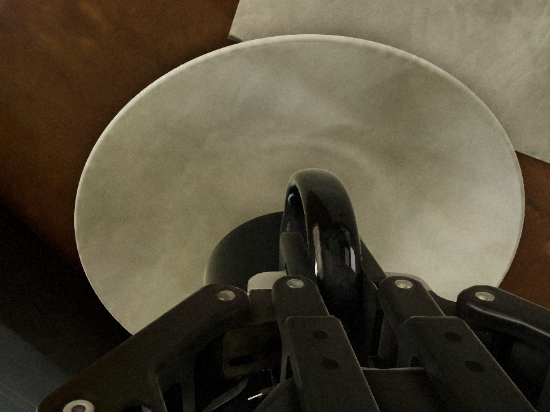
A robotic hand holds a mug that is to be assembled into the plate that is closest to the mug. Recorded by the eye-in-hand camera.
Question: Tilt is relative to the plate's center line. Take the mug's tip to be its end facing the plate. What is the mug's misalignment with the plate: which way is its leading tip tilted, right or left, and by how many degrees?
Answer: Left, 3.3 degrees
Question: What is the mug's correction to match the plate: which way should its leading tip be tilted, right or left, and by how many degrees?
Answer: Right, 3.3 degrees
